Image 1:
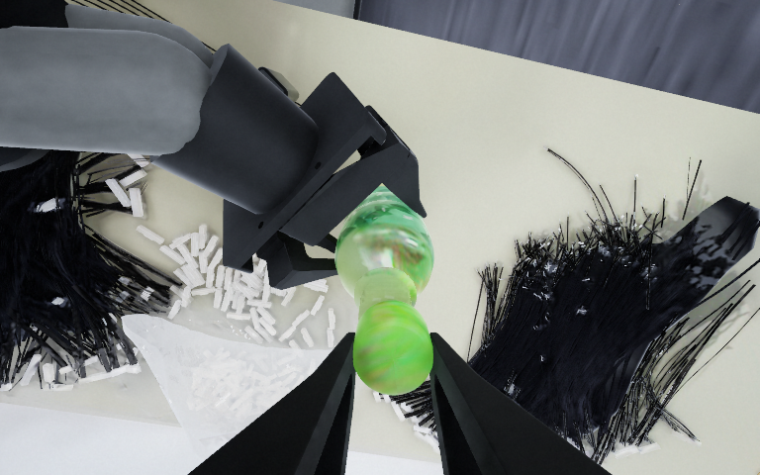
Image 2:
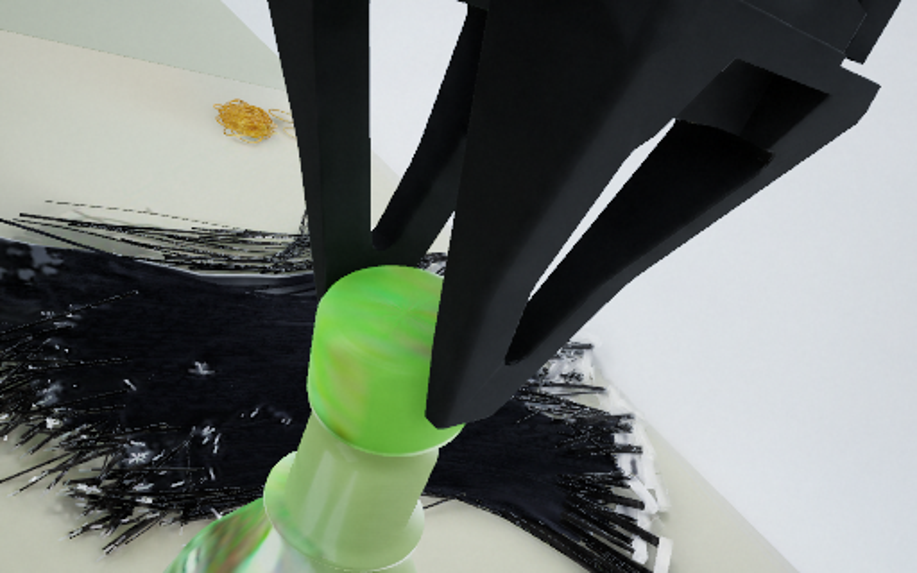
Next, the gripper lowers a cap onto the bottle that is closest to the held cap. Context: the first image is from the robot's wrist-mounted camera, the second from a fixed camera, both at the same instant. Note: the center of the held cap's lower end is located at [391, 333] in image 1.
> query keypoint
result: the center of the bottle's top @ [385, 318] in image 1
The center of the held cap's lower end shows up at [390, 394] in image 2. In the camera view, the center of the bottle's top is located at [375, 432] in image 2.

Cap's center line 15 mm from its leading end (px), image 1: [392, 352]
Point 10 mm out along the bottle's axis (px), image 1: [385, 334]
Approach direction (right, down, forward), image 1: [0.02, -0.38, 0.93]
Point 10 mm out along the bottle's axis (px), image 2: [393, 389]
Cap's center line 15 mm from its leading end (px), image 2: [401, 331]
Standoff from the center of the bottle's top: 0.0063 m
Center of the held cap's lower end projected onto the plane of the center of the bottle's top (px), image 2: [379, 421]
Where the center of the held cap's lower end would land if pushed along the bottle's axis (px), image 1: [391, 323]
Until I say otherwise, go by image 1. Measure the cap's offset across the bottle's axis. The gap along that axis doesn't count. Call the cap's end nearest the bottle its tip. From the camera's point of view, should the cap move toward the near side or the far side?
Toward the near side.
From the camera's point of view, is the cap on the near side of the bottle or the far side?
The far side.
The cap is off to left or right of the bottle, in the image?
Right
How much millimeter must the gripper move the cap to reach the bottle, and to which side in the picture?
2.4 mm to the left
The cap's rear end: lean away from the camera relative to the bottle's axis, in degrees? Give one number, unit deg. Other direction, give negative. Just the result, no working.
-15
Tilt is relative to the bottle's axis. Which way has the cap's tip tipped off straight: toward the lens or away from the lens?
Away from the lens, by 15°.
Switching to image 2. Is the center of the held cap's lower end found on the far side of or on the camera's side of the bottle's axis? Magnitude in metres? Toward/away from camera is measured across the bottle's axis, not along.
Far side, 0.0038 m
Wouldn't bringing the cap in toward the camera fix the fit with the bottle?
Yes
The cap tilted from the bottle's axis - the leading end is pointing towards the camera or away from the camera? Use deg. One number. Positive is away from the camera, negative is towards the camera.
12
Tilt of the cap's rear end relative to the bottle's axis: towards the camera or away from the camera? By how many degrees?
Towards, 12 deg
